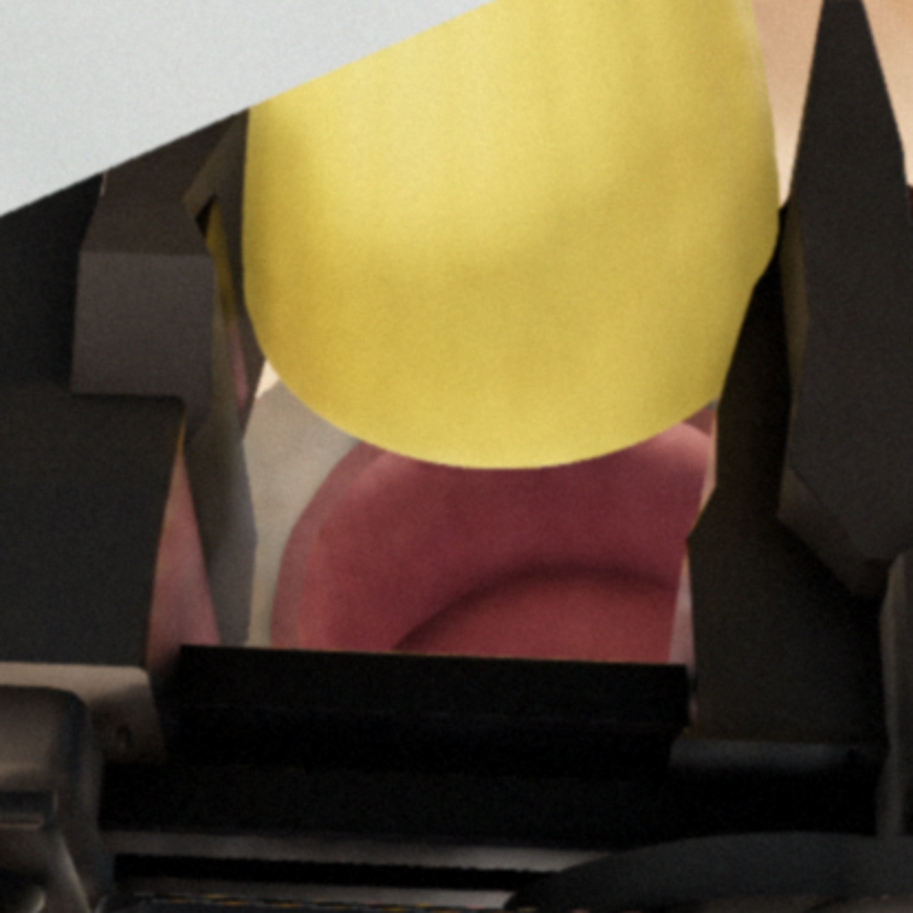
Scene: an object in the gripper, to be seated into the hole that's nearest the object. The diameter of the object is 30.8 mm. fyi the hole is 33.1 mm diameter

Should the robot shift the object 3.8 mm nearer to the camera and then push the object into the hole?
Not yet. Swing the object's rear end 10° nearer to the camera, pivoting on its leading end. Then make that move, and push it straight in.

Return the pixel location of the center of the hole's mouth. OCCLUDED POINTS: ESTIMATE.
(550, 602)

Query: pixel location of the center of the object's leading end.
(514, 296)

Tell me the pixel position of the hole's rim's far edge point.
(529, 393)

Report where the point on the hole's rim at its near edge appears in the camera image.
(574, 838)

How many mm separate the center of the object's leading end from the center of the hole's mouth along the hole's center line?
28.6 mm

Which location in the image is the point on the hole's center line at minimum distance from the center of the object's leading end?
(525, 349)

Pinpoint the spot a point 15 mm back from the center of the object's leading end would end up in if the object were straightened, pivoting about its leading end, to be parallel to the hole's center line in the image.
(498, 130)

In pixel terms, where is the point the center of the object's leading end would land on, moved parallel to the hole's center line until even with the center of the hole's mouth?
(540, 552)
